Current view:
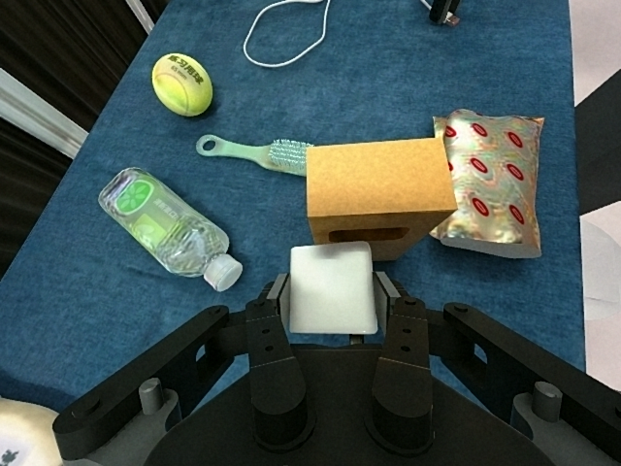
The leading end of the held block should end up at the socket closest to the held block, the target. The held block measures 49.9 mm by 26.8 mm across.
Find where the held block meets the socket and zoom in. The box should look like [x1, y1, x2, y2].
[170, 80, 470, 380]
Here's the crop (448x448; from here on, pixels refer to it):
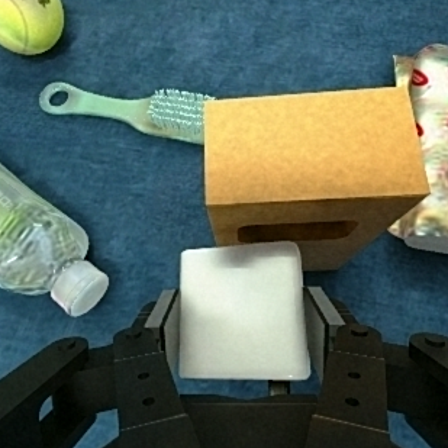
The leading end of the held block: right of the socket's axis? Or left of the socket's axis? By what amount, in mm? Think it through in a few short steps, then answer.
Leading end at x=240, y=252, socket at x=294, y=232
Gap along the axis ≈ 8.0 mm
Pushed straight in, it lands at x=239, y=235
Its miss has a component of 54.7 px left
Scale that way ≈ 2.28 px/mm
Offset = 54.7 / 2.28 = 24.0 mm
Answer: Left, 24.0 mm
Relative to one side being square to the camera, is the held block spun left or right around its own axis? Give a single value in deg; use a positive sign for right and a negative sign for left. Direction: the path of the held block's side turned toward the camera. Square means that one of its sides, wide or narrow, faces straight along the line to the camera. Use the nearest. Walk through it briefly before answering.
Across its leading end, its midline runs from x=187, y=256 to x=298, y=247
Square to the camera, that would run from x=184, y=254 to x=298, y=250
So it's rolled about 13° left
Answer: -13
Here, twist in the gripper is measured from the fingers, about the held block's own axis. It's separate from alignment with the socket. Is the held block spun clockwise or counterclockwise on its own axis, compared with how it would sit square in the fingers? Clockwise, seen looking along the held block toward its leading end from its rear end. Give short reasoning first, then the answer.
Across its leading end, its midline runs from x=187, y=256 to x=298, y=247
Square in the fingers, that would run from x=184, y=253 to x=298, y=250
So it's rolled about 14° counterclockwise
Answer: Counterclockwise
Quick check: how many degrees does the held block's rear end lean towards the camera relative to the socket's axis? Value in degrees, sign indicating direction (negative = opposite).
0
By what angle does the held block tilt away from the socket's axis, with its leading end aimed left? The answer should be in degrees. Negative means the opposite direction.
-1
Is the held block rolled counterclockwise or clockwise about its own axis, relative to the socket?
Counterclockwise
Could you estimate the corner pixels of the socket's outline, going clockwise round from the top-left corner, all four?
x=236, y=225, x=363, y=219, x=345, y=238, x=237, y=243
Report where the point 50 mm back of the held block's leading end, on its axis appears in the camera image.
x=245, y=374
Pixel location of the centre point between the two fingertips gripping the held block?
x=241, y=313
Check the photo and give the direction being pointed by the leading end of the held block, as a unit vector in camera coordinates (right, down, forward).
[-0.01, -0.95, 0.30]
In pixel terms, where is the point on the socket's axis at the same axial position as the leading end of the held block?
x=296, y=250
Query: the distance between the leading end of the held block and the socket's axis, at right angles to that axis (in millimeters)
24.1 mm
